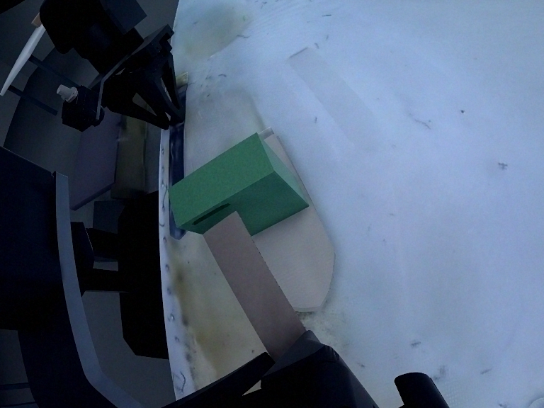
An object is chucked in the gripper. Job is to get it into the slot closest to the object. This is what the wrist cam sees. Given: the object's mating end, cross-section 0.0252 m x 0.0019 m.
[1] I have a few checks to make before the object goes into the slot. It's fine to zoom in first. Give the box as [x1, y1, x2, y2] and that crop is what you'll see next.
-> [140, 150, 380, 390]
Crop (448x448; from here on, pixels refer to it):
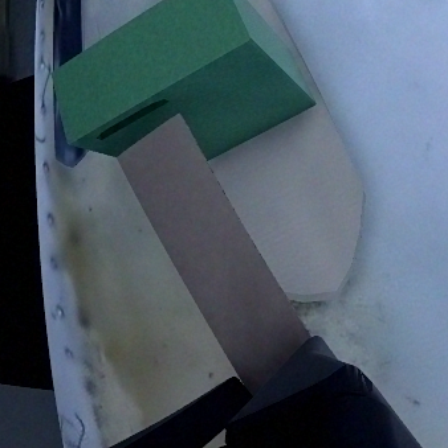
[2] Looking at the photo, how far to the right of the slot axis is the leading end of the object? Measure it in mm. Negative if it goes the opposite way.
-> 3.5
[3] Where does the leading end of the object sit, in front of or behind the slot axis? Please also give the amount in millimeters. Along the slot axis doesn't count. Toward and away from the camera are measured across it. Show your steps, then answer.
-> Leading end at [147, 136], slot at [130, 119]
Gap along the axis ≈ 9.8 mm
Pushed straight in, it lands at [138, 108]
Its miss has a component of 8.3 px toward the viewer
Scale that way ≈ 1.34 px/mm
Offset = 8.3 / 1.34 = 6.2 mm
So: in front, 6.2 mm
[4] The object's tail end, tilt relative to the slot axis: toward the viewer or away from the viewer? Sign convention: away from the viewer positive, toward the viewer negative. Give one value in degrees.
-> 2
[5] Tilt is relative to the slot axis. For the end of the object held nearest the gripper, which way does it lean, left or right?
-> right
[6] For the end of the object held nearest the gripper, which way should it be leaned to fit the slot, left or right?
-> left
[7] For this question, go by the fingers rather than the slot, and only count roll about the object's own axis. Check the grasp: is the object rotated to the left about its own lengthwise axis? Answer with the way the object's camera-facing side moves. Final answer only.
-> yes
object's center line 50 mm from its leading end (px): [228, 282]
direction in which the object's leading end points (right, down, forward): [-0.50, -0.81, 0.30]
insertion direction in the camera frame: [-0.36, -0.85, 0.38]
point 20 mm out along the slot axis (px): [148, 176]
